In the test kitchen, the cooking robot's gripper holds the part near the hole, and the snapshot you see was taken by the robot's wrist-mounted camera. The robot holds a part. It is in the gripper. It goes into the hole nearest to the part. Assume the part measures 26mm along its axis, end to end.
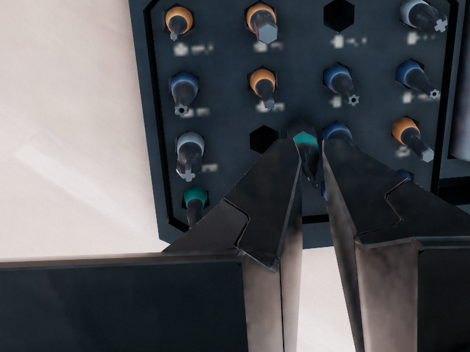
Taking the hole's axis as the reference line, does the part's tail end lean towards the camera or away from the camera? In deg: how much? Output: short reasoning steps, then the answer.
If it were straight, the part would be seen about 26° from end-on
It's seen about 19° from end-on
Its tail end leans 26 - 19 = 7° towards the camera, so its leading end points away from the camera
Answer: towards, 7 degrees
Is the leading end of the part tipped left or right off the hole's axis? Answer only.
right
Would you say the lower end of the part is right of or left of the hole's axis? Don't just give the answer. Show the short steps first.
Leading end at (300, 133), hole at (264, 140)
Gap along the axis ≈ 1.6 mm
Pushed straight in, it lands at (299, 130)
Its miss has a component of 36.3 px right
Scale that way ≈ 4.08 px/mm
Offset = 36.3 / 4.08 = 8.9 mm
Answer: right
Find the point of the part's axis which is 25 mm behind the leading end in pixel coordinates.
(309, 174)
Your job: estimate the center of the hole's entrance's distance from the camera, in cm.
12.3 cm
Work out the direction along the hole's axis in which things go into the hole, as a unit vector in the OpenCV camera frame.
[-0.14, -0.36, 0.92]
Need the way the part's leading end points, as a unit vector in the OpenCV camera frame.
[-0.05, -0.27, 0.96]
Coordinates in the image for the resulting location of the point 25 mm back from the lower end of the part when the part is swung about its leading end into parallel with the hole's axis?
(321, 185)
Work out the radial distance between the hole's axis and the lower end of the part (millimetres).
8.9 mm
